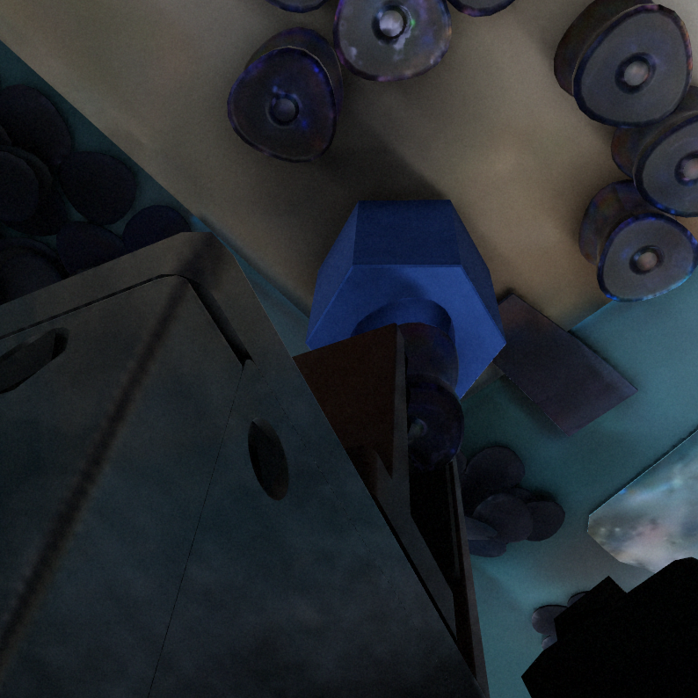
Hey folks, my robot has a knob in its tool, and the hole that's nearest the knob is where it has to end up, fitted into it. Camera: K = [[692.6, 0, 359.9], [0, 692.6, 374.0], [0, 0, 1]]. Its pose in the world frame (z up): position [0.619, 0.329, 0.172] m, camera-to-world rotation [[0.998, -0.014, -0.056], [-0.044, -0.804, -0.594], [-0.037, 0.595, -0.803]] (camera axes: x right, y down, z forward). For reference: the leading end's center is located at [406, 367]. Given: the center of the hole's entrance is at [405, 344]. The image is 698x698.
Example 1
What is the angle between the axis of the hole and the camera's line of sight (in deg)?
34
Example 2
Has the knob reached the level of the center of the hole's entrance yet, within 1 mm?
No
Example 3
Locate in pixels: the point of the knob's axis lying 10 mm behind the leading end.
[407, 396]
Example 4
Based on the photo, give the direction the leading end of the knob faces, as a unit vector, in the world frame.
[0.00, 0.01, -1.00]
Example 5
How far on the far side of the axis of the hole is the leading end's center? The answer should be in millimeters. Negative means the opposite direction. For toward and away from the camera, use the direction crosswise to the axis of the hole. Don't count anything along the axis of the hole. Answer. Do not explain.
-2
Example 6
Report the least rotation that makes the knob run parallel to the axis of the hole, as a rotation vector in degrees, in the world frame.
[0, 0, 0]
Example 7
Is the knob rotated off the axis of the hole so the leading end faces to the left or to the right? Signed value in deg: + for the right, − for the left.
0
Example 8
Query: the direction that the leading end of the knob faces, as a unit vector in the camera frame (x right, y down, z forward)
[0.04, -0.60, 0.80]
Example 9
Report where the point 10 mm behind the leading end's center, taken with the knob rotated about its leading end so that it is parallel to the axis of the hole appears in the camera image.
[407, 396]
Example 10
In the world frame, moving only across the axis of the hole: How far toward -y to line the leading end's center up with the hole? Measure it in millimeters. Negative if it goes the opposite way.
2
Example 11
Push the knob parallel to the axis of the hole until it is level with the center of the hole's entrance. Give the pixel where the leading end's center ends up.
[405, 337]
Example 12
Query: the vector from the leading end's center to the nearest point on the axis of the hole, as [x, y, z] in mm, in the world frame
[-0.1, -2.0, 0.0]
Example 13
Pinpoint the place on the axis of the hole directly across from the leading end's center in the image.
[406, 374]
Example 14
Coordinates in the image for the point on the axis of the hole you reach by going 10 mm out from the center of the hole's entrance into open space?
[406, 369]
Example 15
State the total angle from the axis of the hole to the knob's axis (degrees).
1
